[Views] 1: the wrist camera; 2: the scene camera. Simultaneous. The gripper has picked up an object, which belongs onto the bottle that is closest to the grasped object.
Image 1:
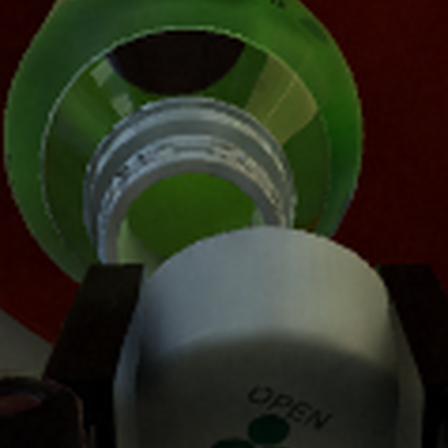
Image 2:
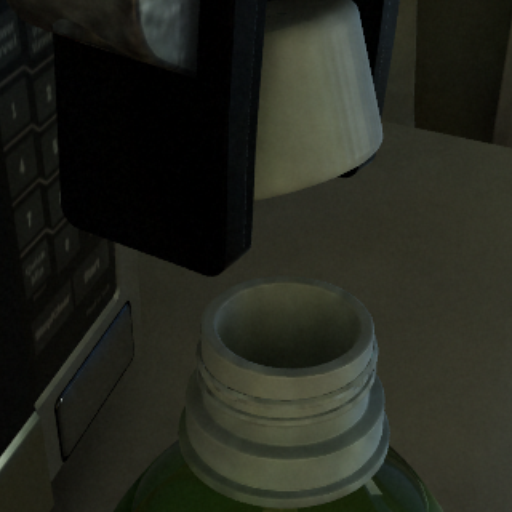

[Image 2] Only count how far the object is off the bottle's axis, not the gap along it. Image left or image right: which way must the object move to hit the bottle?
Image right

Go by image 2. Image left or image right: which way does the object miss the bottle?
Image left

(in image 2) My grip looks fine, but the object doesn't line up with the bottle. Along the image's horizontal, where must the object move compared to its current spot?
To the right of it.

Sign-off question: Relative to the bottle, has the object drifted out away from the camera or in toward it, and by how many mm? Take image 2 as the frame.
In toward the camera, 6.3 mm

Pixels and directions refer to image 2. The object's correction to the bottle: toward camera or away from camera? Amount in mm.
Away from camera, 6.3 mm.

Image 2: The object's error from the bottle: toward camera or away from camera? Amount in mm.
Toward camera, 6.3 mm.

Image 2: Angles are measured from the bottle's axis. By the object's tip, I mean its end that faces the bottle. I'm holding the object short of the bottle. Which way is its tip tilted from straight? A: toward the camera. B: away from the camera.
A

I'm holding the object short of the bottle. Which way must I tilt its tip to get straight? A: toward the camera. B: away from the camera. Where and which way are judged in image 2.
B

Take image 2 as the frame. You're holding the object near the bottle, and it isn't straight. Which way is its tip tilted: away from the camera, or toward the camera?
toward

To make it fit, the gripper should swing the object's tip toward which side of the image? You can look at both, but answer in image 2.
Left
